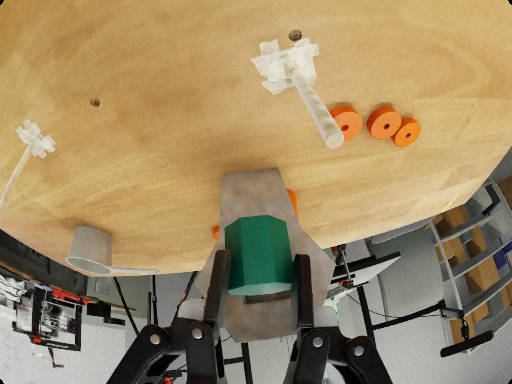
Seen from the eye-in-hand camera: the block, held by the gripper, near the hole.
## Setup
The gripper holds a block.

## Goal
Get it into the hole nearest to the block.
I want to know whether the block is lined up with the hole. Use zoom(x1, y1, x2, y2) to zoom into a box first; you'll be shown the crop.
zoom(200, 210, 330, 340)
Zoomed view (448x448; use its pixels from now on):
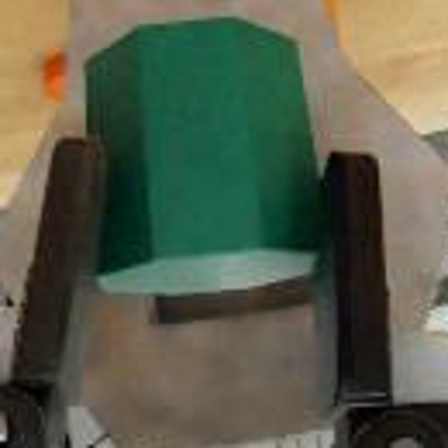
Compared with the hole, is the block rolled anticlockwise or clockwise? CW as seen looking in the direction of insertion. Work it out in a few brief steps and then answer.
Across its leading end, its midline runs from [158, 200] to [252, 190]
Matched to the hole, that would run from [158, 201] to [252, 189]
So it's rolled about 2° clockwise
Answer: Clockwise
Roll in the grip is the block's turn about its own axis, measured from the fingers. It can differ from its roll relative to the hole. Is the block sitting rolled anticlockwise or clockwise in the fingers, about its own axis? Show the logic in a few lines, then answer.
Across its leading end, its midline runs from [158, 200] to [252, 190]
Square in the fingers, that would run from [158, 193] to [252, 197]
So it's rolled about 9° anticlockwise
Answer: Anticlockwise
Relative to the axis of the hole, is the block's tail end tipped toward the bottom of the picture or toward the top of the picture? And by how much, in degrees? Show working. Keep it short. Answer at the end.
Leading end at [205, 195]
30 mm back along its center line: [197, 147]
If it were straight, that would be at [197, 145]
The difference has a component of 1.3 px toward the bottom of the picture
At about 5.93 px/mm, that's 1.3 / 5.93 = 0.2 mm
Its tail end leans asin(0.2 / 30) = 0° that way
Answer: 0 degrees
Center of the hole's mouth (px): [227, 228]
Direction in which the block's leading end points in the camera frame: [0.06, 0.57, 0.82]
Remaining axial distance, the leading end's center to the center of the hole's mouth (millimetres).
Can't tell exactly when looking along the axis: about 23 to 42 mm. A look from the side would settle it.
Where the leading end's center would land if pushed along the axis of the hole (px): [210, 228]
